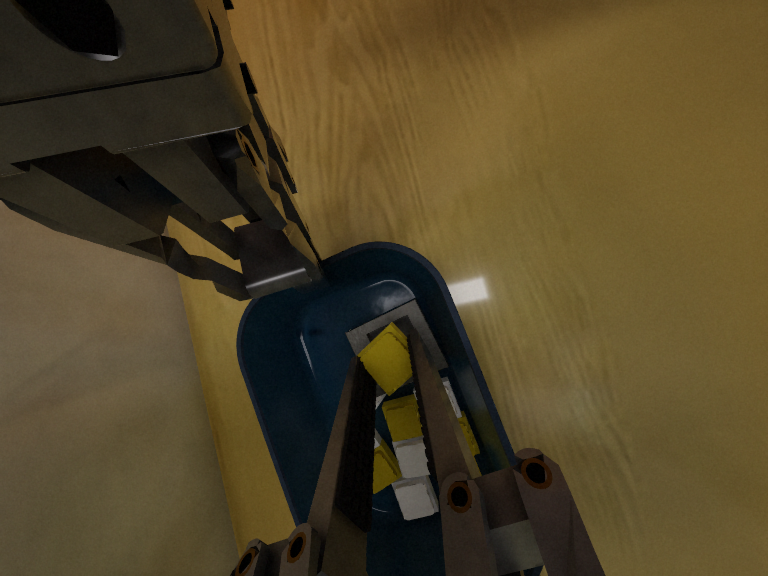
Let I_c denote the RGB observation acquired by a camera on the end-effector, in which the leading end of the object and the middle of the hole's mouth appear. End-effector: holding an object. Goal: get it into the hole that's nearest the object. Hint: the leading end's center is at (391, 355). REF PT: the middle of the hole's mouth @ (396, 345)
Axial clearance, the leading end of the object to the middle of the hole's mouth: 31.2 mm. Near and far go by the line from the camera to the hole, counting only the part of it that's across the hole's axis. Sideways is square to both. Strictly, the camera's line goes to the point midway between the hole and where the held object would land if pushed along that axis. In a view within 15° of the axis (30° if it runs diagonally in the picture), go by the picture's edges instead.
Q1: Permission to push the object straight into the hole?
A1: No. Turn the object 18° clockwise, as seen from its tail end. Then push it straight in.
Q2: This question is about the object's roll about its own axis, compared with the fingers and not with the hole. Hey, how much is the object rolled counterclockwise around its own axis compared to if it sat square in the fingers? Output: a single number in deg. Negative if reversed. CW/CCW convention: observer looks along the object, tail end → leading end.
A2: 17
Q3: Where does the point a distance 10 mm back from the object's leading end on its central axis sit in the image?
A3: (389, 360)
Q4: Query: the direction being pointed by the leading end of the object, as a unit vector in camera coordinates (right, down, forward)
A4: [0.18, -0.02, 0.98]
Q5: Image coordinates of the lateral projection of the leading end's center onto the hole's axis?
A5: (391, 358)
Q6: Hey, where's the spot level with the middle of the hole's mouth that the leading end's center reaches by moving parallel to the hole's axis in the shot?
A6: (397, 343)
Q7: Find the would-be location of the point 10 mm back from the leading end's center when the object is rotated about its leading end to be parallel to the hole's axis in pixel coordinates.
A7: (389, 360)
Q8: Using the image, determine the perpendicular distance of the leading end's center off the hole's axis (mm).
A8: 1.7 mm
